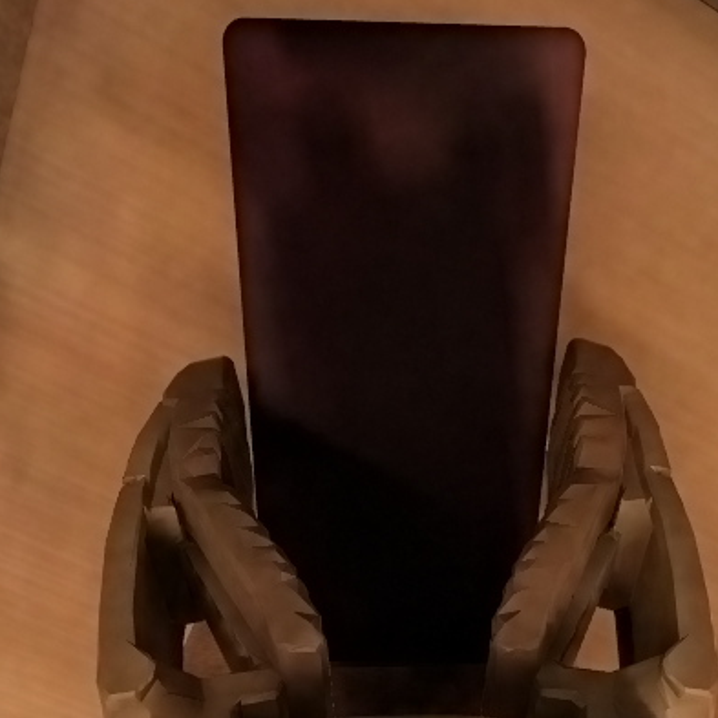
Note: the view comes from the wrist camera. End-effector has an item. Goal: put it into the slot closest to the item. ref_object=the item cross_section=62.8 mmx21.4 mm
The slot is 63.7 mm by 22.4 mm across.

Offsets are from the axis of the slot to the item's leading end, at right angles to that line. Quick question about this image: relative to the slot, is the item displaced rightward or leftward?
It's displaced rightward.
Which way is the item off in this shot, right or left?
It's off to the right.
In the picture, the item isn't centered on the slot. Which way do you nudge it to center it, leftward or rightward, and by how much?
Leftward, 1 mm
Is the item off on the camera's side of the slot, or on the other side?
the camera's side
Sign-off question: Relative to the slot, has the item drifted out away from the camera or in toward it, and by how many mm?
In toward the camera, 5 mm
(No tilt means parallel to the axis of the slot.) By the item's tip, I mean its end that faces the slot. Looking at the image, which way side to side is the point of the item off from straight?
Left
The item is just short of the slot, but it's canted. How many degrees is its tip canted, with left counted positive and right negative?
+3°
